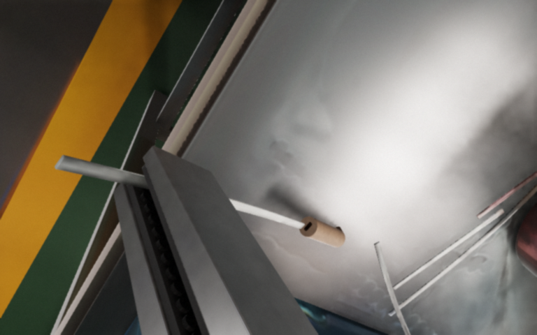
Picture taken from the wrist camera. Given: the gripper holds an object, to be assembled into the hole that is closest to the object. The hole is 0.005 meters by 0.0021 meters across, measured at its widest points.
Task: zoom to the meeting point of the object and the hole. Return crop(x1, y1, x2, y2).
crop(250, 190, 350, 290)
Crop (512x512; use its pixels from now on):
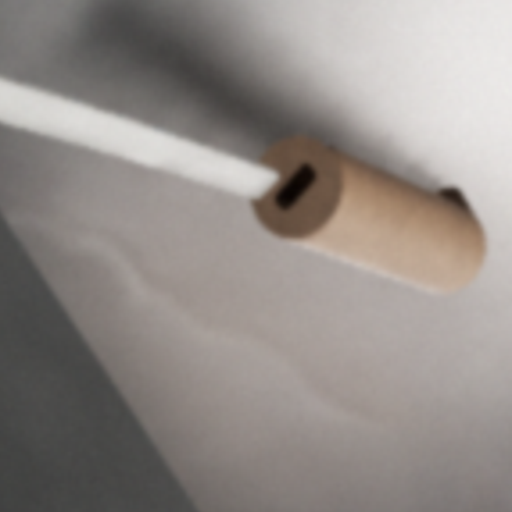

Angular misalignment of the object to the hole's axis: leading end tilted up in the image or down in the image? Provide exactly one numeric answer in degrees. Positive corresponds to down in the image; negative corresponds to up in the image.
-3

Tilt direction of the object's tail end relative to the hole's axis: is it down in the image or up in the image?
Down

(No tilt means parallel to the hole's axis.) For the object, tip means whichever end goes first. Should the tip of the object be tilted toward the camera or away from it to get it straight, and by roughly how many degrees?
Toward the camera, 6°

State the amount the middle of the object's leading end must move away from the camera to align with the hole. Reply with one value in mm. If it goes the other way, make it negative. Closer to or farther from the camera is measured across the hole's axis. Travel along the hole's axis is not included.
-1.6

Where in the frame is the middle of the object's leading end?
(266, 184)

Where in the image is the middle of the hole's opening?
(295, 187)

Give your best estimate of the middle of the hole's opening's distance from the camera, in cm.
17.8 cm

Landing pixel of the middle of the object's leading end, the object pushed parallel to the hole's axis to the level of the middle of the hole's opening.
(278, 189)
